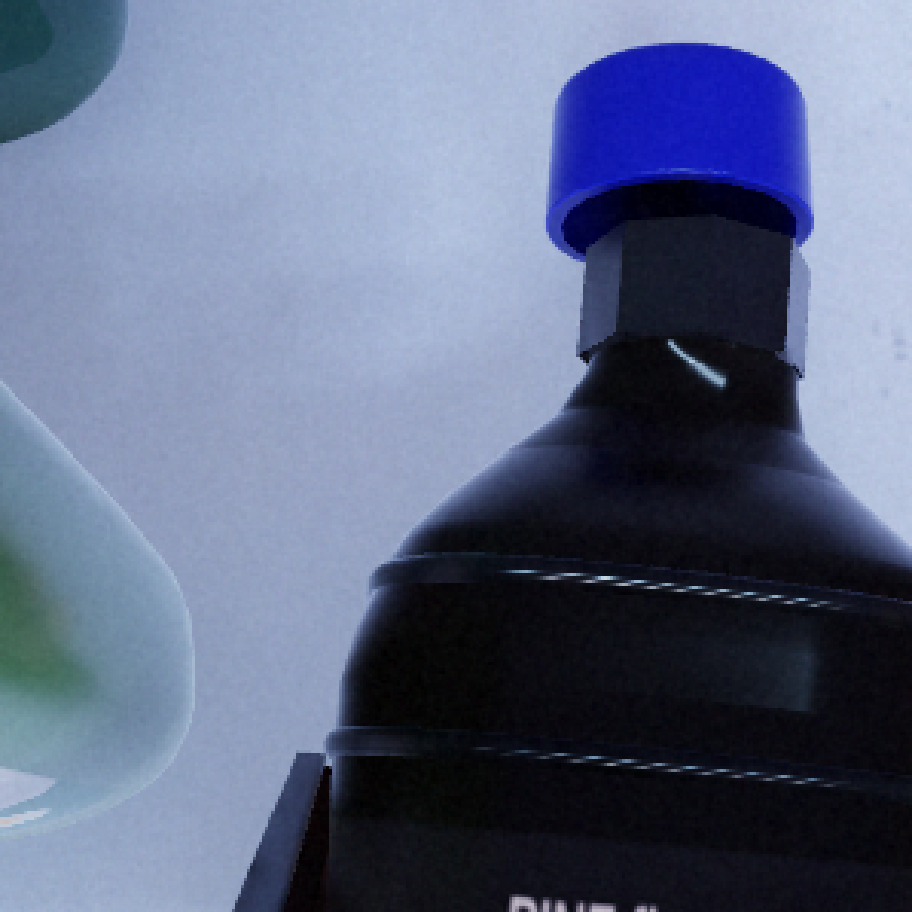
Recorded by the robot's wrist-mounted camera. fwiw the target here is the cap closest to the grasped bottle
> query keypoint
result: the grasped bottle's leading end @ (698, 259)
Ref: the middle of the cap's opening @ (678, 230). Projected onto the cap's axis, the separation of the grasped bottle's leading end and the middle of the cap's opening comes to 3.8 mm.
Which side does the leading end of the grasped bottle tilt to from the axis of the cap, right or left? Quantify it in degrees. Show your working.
Leading end at (698, 259)
50 mm back along its center line: (665, 668)
If it were straight, that would be at (698, 670)
The difference has a component of 33.0 px left
At about 8.68 px/mm, that's 33.0 / 8.68 = 3.8 mm
Its back end leans asin(3.8 / 50) = 4° that way, so its leading end points right
So: Right, 4 degrees

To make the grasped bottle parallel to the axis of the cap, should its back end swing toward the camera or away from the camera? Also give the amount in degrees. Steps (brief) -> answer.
If it were straight, the grasped bottle would be seen about 68° from end-on
It's seen about 68° from end-on
Its back end leans 68 - 68 = 0°
So: 0 degrees

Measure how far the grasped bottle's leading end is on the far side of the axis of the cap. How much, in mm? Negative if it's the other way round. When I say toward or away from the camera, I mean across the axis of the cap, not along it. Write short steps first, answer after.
Leading end at (698, 259), cap at (678, 230)
Gap along the axis ≈ 3.8 mm
Pushed straight in, it lands at (698, 229)
Its miss has a component of 0.8 px toward the camera
Scale that way ≈ 3.29 px/mm
Offset = 0.8 / 3.29 = 0.2 mm
So: -0.2
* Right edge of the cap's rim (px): (797, 229)
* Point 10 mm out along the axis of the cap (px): (678, 309)
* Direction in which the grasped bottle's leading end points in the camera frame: [0.09, -0.98, 0.17]
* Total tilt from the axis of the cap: 4 degrees
